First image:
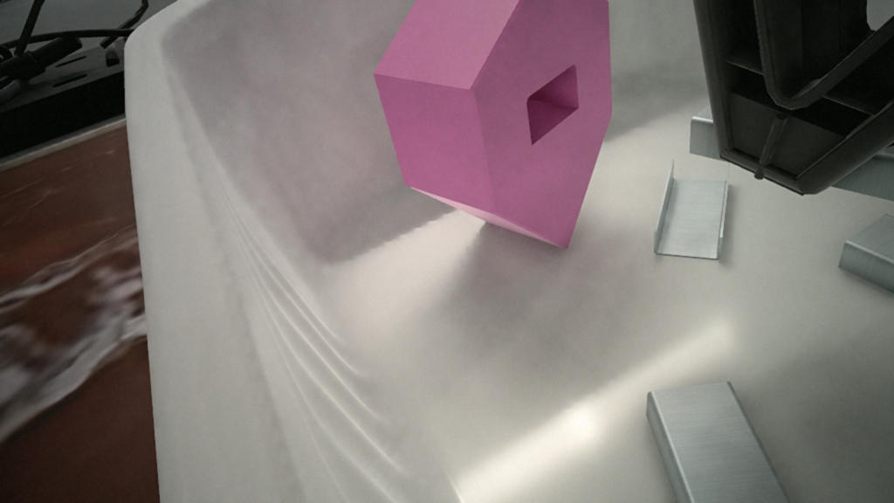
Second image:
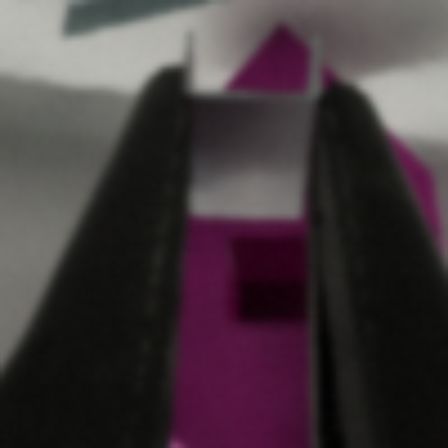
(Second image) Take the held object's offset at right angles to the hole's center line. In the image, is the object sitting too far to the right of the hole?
No
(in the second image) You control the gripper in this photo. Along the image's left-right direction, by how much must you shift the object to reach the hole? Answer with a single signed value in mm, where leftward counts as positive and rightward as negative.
-3.0 mm
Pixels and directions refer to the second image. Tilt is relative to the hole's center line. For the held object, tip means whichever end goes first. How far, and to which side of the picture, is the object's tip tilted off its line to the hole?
5.3° to the left
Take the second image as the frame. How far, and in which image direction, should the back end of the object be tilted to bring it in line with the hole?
5.3° to the left
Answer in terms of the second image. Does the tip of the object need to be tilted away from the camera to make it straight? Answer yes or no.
no
